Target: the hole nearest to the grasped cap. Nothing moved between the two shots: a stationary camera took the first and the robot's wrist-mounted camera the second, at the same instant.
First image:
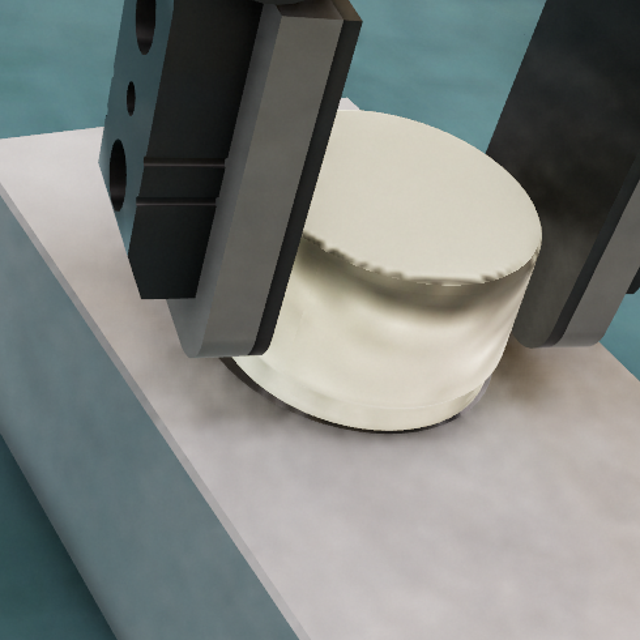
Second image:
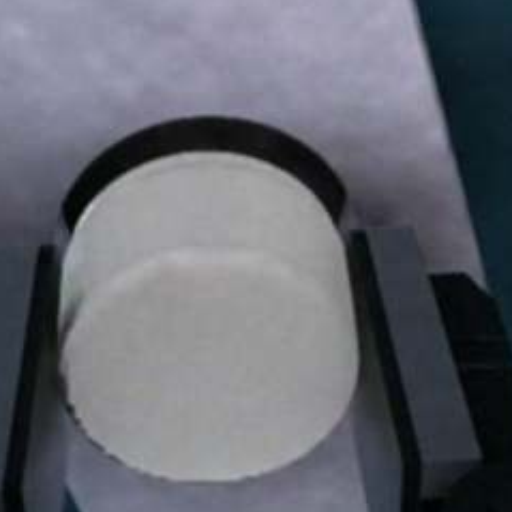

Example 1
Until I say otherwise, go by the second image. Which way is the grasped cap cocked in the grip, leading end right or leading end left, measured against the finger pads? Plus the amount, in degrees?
0°
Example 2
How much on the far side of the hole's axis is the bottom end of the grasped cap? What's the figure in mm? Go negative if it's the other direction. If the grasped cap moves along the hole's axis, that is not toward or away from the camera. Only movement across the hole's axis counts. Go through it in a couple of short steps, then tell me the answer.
The second image: leading end at [205, 265], hole at [207, 247]
The first image: leading end at [351, 330], hole at [346, 321]
Let g be the gap along the axis, d the offset away from the second image's camera, and s the offset to the right in the second image
s ≈ -0.3 mm
In the second image it looks 2.0 mm out along the axis: 0.57 g + 0.82 d = 2.0
In the first image it looks -0.7 mm out along the axis: 0.79 g - 0.52 d + 0.32 s = -0.7
Solving: g = 0.6 mm, d = 2.0 mm
So: 2.0
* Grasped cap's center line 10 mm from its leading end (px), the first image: [375, 257]
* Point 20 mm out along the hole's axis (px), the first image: [398, 170]
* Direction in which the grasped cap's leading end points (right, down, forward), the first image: [-0.24, 0.78, 0.57]
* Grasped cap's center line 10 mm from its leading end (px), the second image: [207, 322]
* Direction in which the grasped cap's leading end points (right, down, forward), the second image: [-0.08, -0.50, 0.86]
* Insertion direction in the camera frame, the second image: [-0.09, -0.50, 0.86]
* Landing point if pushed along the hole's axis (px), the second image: [205, 263]
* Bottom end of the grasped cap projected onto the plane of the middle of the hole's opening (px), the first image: [349, 334]
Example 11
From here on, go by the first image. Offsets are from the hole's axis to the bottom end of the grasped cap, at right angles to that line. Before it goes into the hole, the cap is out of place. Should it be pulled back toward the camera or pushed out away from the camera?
Pushed out
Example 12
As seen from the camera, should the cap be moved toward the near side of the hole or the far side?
far
